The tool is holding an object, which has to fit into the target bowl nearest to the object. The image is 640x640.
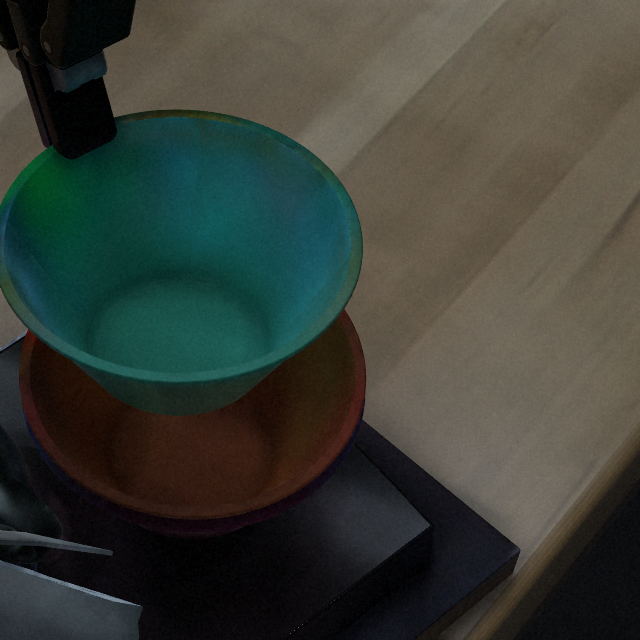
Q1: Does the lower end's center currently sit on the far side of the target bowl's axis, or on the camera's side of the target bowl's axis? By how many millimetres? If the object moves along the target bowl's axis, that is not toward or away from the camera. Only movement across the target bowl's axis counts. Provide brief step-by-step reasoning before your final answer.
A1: Lower end at (178, 346), target bowl at (193, 370)
Gap along the axis ≈ 14.2 mm
Pushed straight in, it lands at (177, 371)
Its miss has a component of 1.1 px towards the camera
Scale that way ≈ 2.33 px/mm
Offset = 1.1 / 2.33 = 0.5 mm
Answer: 0.5 mm to the camera's side
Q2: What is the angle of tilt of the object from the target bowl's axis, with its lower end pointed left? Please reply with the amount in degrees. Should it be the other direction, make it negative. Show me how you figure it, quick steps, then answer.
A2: Lower end at (178, 346)
50 mm back along its center line: (178, 248)
If it were straight, that would be at (180, 255)
The difference has a component of 1.6 px left
At about 3.06 px/mm, that's 1.6 / 3.06 = 0.5 mm
Its top leans asin(0.5 / 50) = 1° that way, so its lower end points right
Answer: -1
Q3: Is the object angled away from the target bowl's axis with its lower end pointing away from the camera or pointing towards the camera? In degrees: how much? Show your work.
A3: If it were straight, the object would be seen about 36° from end-on
It's seen about 40° from end-on
Its top leans 40 - 36 = 4° away from the camera, so its lower end points towards the camera
Answer: 4° towards
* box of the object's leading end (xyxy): [86, 278, 270, 418]
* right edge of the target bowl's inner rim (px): (354, 374)
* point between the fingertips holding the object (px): (83, 142)
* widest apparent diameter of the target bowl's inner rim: 322 px
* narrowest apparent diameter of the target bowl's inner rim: 258 px
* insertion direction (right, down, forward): [-0.06, 0.60, 0.80]
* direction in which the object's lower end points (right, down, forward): [-0.05, 0.65, 0.76]
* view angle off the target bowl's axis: 36°
